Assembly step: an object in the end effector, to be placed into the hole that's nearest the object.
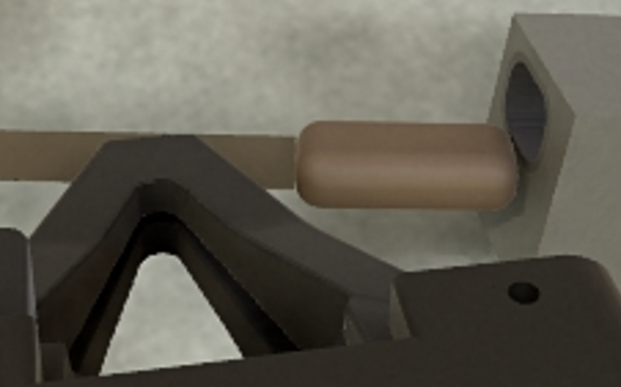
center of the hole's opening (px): [524, 110]
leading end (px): [514, 167]
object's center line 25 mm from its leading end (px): [349, 164]
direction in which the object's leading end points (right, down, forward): [1.00, 0.03, 0.06]
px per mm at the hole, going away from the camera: 2.5
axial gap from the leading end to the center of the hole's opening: 2 mm
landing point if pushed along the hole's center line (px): [525, 167]
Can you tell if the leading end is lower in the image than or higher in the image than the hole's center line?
lower
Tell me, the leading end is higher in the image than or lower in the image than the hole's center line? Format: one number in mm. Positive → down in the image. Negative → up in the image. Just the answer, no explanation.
9
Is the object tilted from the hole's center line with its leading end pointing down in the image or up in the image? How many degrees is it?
1 degree down
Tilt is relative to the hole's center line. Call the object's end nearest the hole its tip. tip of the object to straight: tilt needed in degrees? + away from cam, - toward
+13°
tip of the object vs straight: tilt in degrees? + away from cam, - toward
-13°
